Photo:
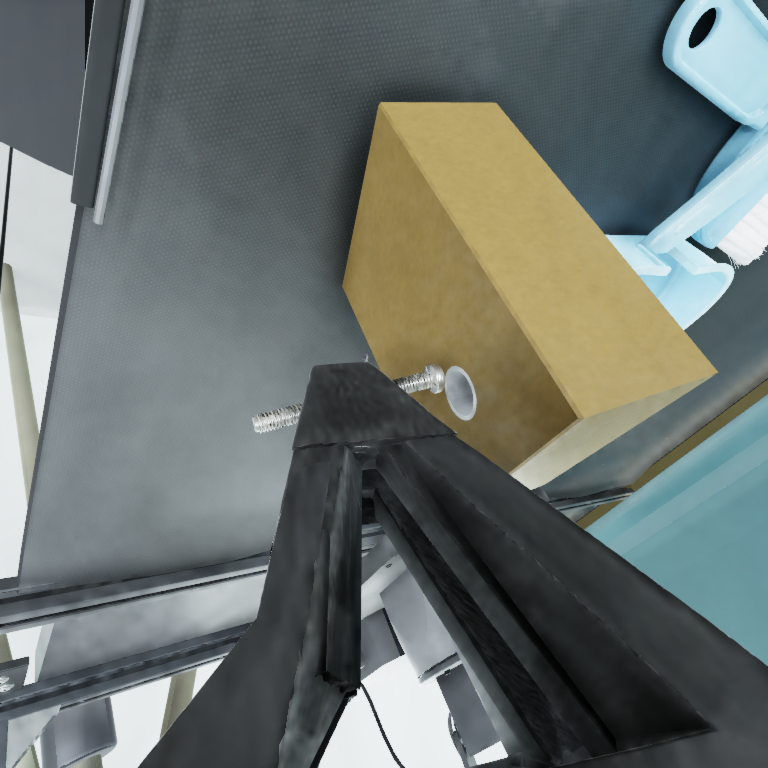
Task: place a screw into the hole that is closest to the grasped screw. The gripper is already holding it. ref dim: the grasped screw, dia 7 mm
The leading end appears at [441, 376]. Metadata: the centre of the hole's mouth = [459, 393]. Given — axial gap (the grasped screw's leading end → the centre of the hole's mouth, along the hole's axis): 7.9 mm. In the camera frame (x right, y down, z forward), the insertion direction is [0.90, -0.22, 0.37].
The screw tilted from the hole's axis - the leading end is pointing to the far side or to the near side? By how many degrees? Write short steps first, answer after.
If it were straight, the screw would be seen about 61° from end-on
It's seen about 65° from end-on
Its back end leans 65 - 61 = 4° to the far side, so its leading end points to the near side
=> Near side, 4°

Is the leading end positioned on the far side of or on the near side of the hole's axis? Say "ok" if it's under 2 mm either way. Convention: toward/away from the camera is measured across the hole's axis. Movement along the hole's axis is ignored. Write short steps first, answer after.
Leading end at [441, 376], hole at [459, 393]
Gap along the axis ≈ 7.9 mm
Pushed straight in, it lands at [470, 368]
Its miss has a component of 16.5 px to the near side
Scale that way ≈ 2.18 px/mm
Offset = 16.5 / 2.18 = 7.6 mm
=> Near side
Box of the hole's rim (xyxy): [447, 370, 473, 415]
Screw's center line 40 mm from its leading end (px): [266, 421]
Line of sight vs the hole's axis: 60°
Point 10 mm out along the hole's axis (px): [425, 402]
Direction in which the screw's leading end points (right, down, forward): [0.92, -0.24, 0.30]
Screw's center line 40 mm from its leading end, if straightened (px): [267, 420]
